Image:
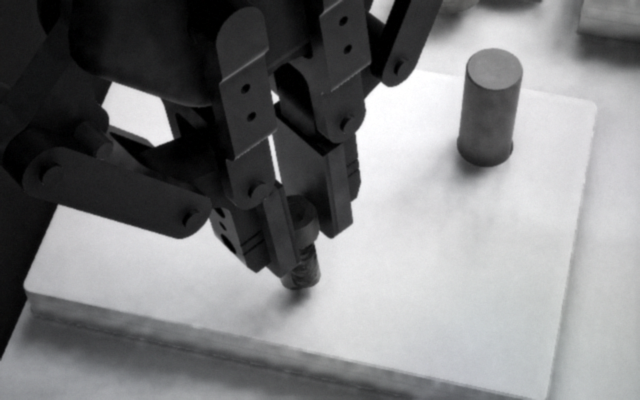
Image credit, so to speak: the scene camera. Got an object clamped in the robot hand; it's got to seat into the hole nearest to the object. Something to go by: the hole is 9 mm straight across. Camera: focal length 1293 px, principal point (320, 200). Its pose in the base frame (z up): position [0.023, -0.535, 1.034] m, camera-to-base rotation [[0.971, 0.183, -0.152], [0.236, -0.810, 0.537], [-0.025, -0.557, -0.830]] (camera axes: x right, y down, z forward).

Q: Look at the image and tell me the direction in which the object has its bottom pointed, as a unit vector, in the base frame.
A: [0.13, -0.10, -0.99]
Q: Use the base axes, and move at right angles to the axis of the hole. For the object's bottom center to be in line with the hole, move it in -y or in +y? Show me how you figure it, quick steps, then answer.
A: Move right ≈ -3.3 mm, along [0.95, 0.30, 0.00]
Move away from the camera ≈ 3.3 mm, along [-0.30, 0.95, 0.00]
y: -3.3 × 0.3 + 3.3 × 0.95 = 2.1 mm
Final answer: +y
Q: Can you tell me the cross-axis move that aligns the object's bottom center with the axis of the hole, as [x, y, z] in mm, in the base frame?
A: [-4.1, 2.1, 0.0]
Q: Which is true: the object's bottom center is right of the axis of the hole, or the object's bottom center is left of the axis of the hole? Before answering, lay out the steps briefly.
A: Bottom at (306, 277), hole at (295, 275)
Gap along the axis ≈ 4.2 mm
Pushed straight in, it lands at (307, 284)
Its miss has a component of 11.5 px right
Scale that way ≈ 3.53 px/mm
Offset = 11.5 / 3.53 = 3.3 mm
Final answer: right
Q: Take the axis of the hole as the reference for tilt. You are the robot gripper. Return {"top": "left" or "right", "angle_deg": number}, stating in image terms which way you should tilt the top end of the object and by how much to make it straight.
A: {"top": "right", "angle_deg": 6}
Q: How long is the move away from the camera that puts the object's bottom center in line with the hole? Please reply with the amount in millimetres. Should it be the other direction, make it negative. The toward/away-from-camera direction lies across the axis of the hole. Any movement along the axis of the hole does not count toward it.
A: 3.3
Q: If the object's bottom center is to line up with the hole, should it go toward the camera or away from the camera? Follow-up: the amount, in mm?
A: 3.3 mm away
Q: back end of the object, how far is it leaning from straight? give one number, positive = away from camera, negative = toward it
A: +8°
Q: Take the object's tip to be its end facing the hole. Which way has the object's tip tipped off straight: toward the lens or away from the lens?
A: Toward the lens, by 8°.
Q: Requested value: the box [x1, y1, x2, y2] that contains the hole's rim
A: [279, 262, 310, 289]
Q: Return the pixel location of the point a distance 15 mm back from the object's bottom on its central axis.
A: (299, 244)
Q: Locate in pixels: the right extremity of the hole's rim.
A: (310, 274)
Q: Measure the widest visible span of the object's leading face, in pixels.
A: 29
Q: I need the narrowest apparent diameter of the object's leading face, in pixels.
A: 23
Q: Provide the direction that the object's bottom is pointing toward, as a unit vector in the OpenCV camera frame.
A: [0.13, 0.65, 0.75]
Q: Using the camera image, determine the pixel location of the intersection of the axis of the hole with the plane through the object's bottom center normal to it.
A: (294, 268)
